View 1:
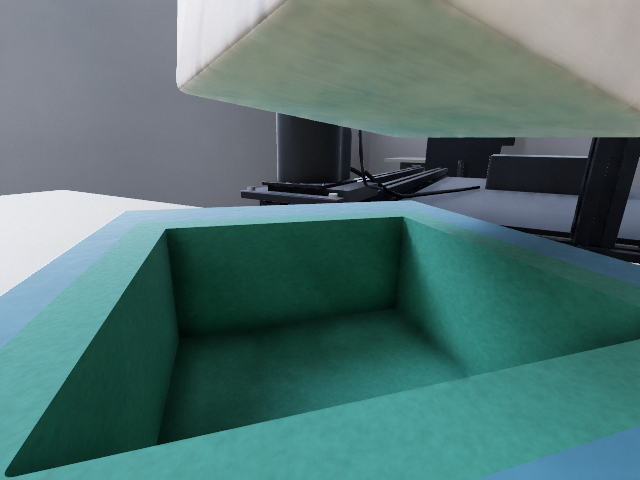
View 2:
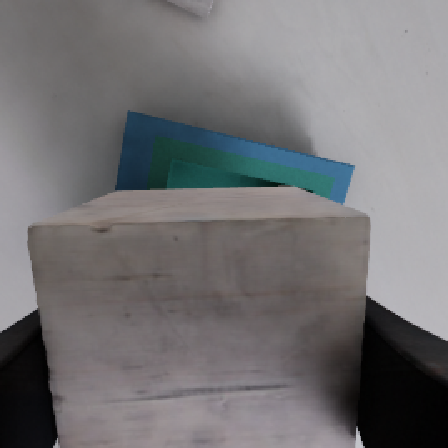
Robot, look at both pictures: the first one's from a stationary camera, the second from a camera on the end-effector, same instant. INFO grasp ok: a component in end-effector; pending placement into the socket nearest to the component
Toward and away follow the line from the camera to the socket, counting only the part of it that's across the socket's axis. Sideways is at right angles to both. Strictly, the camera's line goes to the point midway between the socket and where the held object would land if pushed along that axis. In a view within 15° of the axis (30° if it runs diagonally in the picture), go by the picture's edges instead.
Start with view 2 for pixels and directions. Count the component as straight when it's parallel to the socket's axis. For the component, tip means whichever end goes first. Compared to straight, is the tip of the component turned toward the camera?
No

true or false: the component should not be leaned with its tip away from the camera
true

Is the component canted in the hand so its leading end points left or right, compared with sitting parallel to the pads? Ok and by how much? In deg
0 degrees

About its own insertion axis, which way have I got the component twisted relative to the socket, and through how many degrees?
Counterclockwise, through 14 degrees.

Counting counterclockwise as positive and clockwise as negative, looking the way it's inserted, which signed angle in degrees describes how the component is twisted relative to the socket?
14°

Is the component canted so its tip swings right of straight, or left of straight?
Right
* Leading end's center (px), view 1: (389, 112)
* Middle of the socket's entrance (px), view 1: (336, 260)
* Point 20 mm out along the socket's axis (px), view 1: (338, 169)
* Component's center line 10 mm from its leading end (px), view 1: (397, 64)
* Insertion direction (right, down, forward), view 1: [-0.01, 0.96, 0.28]
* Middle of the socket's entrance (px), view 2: (229, 245)
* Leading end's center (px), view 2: (208, 270)
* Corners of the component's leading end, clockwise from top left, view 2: (117, 190), (294, 185), (290, 341), (131, 347)
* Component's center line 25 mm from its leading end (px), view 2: (208, 290)
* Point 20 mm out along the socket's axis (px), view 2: (235, 255)
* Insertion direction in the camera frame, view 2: [-0.14, -0.23, 0.96]
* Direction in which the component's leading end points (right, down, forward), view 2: [-0.02, -0.22, 0.97]
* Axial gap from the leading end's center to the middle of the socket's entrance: 32.3 mm
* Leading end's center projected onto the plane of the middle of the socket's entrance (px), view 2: (202, 251)
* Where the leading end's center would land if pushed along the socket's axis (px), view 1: (380, 247)
